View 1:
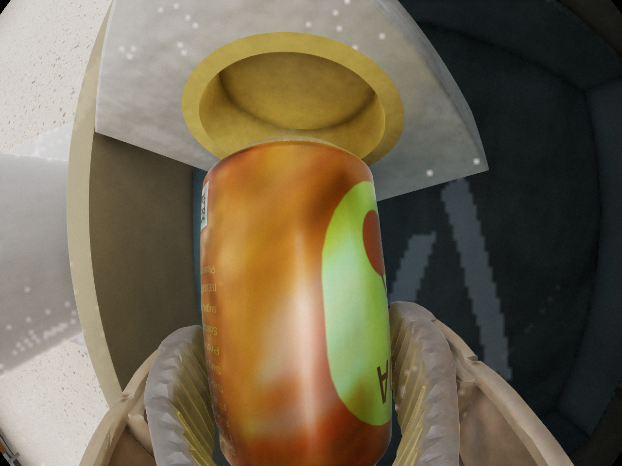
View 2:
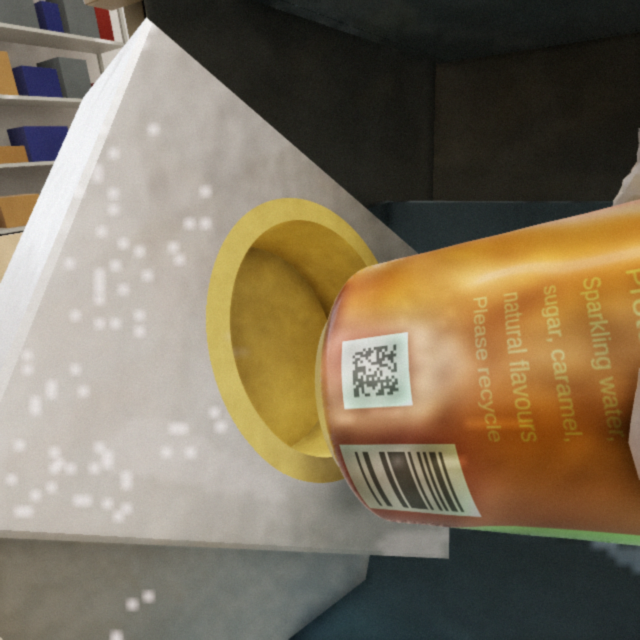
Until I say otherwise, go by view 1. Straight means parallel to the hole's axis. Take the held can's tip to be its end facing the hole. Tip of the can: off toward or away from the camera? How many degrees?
Toward, 3°

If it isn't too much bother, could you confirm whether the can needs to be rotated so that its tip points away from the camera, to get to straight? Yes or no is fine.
Yes

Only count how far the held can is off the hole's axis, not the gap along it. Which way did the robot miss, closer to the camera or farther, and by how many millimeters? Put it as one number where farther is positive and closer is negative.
+17.3 mm

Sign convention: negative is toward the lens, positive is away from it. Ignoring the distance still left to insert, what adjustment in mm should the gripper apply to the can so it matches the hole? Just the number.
-17.3

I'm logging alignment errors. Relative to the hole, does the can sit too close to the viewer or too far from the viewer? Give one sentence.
It sits too far from the viewer.

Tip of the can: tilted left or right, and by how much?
Left by 8°

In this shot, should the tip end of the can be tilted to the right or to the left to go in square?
It should be tilted to the right.

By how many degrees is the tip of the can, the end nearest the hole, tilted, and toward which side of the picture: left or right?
8° to the left
